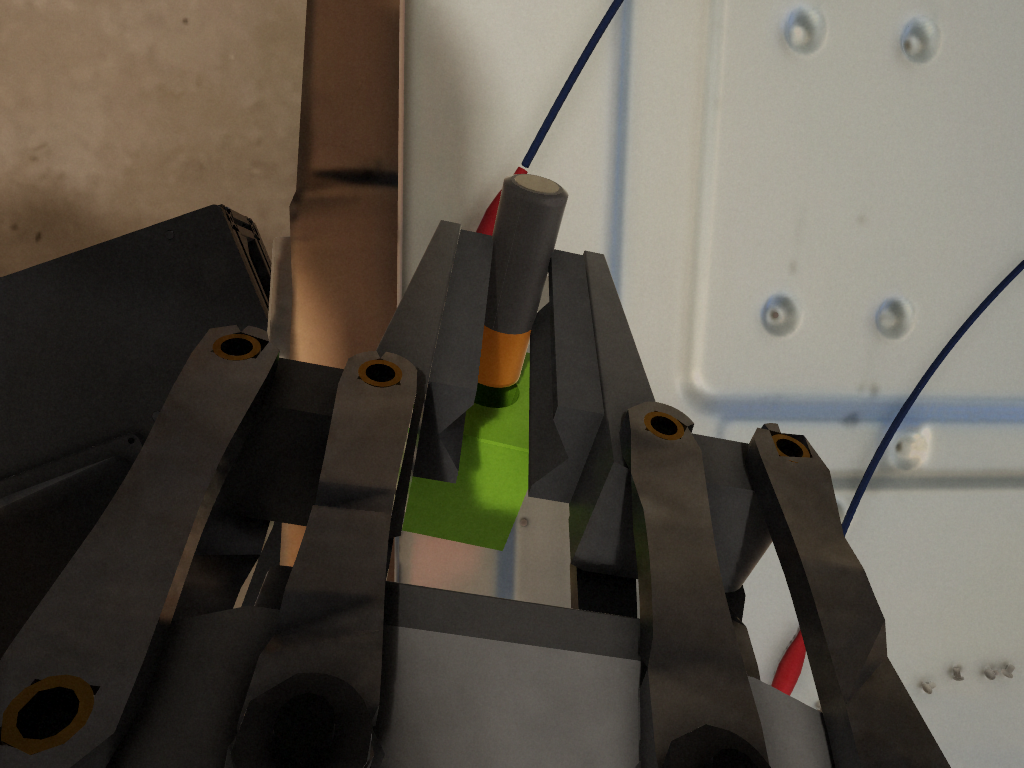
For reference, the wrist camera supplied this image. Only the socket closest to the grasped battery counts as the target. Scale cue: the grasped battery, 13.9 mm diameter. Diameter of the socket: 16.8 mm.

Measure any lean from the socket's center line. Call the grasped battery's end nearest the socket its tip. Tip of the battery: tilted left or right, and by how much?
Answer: Right by 3°

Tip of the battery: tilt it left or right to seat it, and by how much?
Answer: Left by 3°

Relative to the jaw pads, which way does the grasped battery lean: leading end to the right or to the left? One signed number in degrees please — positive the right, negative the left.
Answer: 0

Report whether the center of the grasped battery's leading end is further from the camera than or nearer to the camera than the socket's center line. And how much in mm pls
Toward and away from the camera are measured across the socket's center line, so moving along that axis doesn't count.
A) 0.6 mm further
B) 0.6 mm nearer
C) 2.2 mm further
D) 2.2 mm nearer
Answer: C

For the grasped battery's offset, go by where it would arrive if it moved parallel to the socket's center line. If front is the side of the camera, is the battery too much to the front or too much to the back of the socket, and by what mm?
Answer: Too much to the back, 2.2 mm.
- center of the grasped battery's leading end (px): (491, 376)
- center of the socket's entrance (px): (487, 386)
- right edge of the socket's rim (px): (519, 396)
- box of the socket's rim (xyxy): [454, 365, 519, 408]
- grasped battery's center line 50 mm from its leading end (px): (536, 185)
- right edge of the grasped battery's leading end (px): (514, 382)
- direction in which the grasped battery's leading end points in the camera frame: [-0.21, 0.79, 0.57]
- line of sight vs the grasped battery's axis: 55 degrees
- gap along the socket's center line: 1.7 mm
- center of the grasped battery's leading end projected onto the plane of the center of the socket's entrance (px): (489, 381)
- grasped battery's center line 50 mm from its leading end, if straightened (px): (550, 189)
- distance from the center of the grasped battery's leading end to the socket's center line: 2.2 mm
